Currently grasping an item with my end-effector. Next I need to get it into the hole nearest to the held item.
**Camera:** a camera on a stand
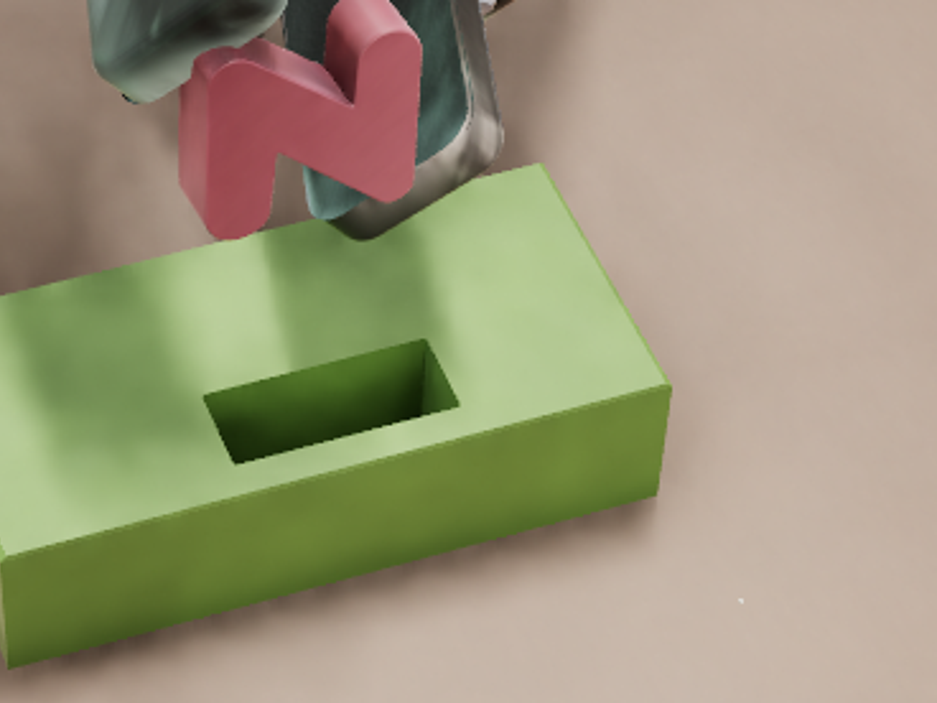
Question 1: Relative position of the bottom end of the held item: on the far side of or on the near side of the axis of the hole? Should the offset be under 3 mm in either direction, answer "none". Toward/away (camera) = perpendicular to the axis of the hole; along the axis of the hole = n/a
far side
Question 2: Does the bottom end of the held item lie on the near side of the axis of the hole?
no
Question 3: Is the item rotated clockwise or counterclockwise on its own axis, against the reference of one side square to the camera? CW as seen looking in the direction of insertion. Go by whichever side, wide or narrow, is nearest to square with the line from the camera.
counterclockwise
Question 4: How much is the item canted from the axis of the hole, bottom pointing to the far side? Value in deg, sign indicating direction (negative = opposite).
-9
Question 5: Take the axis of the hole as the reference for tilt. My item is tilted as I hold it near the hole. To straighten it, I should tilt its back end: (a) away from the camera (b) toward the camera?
b
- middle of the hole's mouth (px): x=331, y=400
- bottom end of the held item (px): x=295, y=203
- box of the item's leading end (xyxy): [182, 162, 407, 246]
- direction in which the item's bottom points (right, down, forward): [-0.02, 0.74, 0.67]
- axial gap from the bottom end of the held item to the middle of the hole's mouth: 24.8 mm
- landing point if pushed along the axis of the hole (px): x=292, y=363
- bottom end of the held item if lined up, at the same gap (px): x=335, y=241
